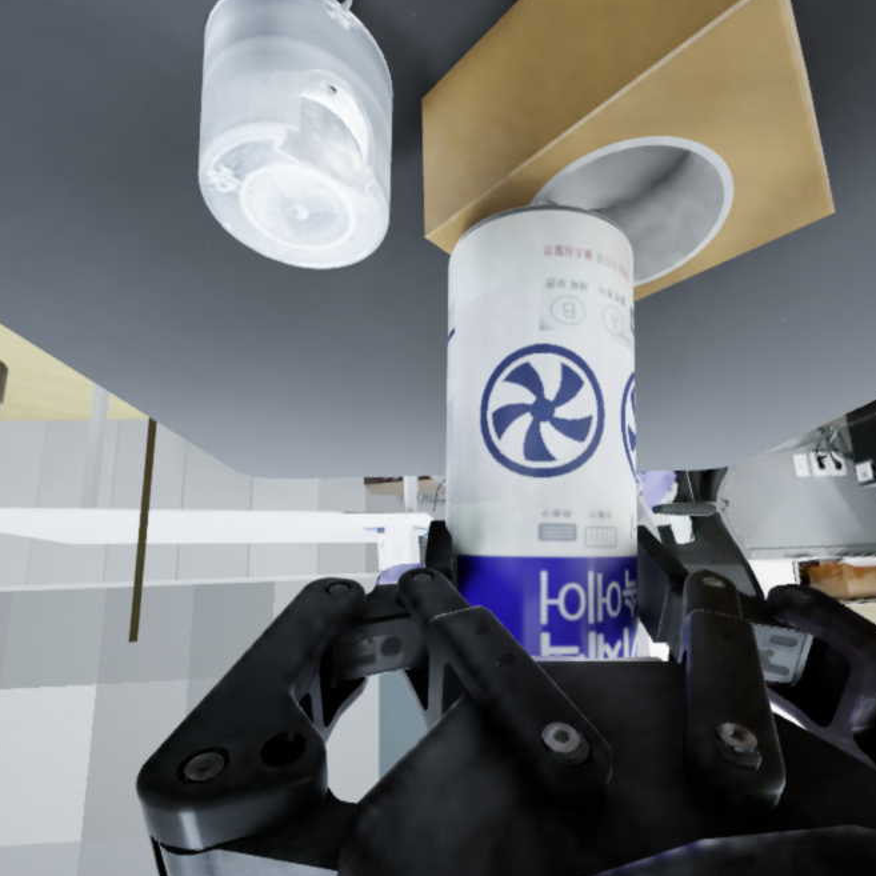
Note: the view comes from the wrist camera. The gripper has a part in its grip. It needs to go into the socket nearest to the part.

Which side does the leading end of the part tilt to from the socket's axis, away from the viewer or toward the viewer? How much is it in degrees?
Toward, 6°
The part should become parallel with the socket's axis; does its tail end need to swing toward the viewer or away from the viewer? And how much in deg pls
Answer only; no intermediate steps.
Toward, 6°
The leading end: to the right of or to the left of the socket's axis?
Left
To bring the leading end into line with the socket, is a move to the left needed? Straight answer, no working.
No
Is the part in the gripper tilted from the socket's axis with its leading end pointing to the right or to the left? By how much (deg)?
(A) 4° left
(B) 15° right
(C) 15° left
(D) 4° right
D
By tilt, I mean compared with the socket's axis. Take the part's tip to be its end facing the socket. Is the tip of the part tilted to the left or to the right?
The tip is tilted to the right.
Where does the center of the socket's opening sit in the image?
(620, 230)
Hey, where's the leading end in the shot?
(538, 262)
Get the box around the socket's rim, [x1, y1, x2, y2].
[526, 145, 724, 288]
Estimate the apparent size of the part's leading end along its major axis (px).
178 px
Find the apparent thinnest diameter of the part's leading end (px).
100 px
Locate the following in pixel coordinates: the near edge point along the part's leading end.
(524, 204)
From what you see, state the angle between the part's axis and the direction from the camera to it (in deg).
60°
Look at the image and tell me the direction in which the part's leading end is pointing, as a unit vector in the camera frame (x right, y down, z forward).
[0.01, -1.00, 0.07]
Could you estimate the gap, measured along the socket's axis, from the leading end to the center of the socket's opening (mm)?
8.9 mm
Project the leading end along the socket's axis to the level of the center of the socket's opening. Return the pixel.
(537, 238)
